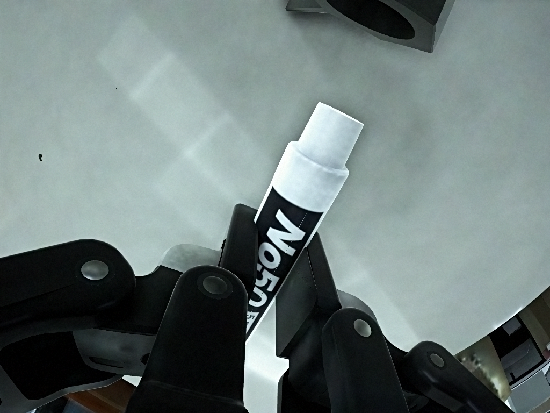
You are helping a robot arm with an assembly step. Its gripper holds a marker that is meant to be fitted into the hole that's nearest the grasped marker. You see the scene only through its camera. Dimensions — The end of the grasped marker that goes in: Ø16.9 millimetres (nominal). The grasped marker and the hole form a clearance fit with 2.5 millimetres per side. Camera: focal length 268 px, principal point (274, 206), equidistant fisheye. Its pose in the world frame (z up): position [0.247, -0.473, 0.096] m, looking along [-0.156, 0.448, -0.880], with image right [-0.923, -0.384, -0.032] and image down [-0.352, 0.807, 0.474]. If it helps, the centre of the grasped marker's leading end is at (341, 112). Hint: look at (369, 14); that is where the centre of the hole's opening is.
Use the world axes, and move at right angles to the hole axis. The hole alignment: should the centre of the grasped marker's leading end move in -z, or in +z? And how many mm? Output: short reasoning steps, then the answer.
Move right ≈ -3.9 mm, along [-0.98, 0.00, 0.22]
Move away from the camera ≈ -3.4 mm, along [-0.22, 0.00, -0.98]
z: -3.9 × 0.22 + -3.4 × -0.98 = 2.5 mm
Final answer: +z, 2.5 mm
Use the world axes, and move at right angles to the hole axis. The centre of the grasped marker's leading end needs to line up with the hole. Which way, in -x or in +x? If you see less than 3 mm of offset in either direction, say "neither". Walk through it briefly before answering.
Move right ≈ -3.9 mm, along [-0.98, 0.00, 0.22]
Move away from the camera ≈ -3.4 mm, along [-0.22, 0.00, -0.98]
x: -3.9 × -0.98 + -3.4 × -0.22 = 4.6 mm
Final answer: +x
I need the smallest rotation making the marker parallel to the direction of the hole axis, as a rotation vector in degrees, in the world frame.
[0, 0, 0]
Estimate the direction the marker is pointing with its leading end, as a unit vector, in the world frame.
[0.00, -1.00, 0.00]
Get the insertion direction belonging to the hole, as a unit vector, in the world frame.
[0.00, -1.00, 0.00]
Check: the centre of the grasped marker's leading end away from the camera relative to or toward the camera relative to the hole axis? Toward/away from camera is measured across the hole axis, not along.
Away
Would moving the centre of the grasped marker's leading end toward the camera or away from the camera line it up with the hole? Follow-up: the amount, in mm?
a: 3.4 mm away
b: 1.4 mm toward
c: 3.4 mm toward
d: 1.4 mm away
c
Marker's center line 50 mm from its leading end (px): (263, 265)
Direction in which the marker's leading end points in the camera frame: [0.39, -0.81, -0.45]
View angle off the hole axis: 71 degrees
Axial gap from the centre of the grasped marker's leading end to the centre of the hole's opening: 24.2 mm
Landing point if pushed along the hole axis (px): (383, 26)
